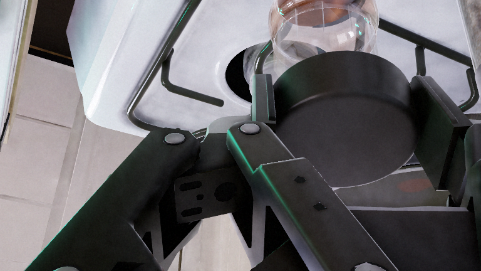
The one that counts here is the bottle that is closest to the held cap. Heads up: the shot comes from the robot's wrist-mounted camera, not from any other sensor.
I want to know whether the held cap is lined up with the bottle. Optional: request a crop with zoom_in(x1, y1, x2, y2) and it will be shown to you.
zoom_in(230, 0, 480, 250)
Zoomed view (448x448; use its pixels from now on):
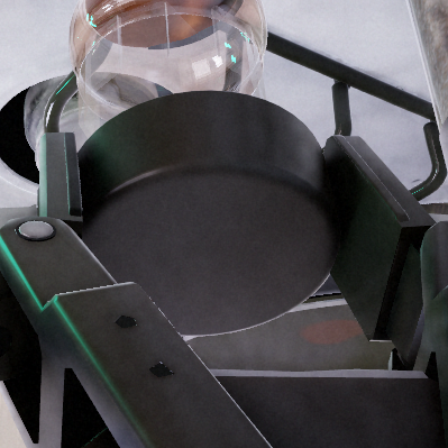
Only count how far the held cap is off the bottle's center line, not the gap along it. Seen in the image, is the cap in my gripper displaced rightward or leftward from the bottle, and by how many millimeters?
Rightward, 3.6 mm
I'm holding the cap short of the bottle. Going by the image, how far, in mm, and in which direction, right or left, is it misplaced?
3.6 mm, right
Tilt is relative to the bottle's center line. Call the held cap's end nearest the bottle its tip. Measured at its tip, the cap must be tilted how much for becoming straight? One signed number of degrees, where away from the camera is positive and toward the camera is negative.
-11°
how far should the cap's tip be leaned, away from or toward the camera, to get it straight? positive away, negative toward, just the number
-11°
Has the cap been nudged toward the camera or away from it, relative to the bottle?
Toward it
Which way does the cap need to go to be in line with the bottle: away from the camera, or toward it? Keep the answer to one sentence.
It needs to go away from the camera.
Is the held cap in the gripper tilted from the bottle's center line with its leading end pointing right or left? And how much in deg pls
left, 1°
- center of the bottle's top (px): x=171, y=116
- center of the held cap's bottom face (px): x=193, y=188
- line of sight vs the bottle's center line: 53°
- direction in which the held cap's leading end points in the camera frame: [0.05, -0.75, 0.66]
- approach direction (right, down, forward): [0.03, -0.87, 0.49]
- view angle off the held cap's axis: 46°
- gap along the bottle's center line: 33.8 mm
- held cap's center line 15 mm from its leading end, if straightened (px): x=198, y=255
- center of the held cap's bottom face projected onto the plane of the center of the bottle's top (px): x=182, y=57
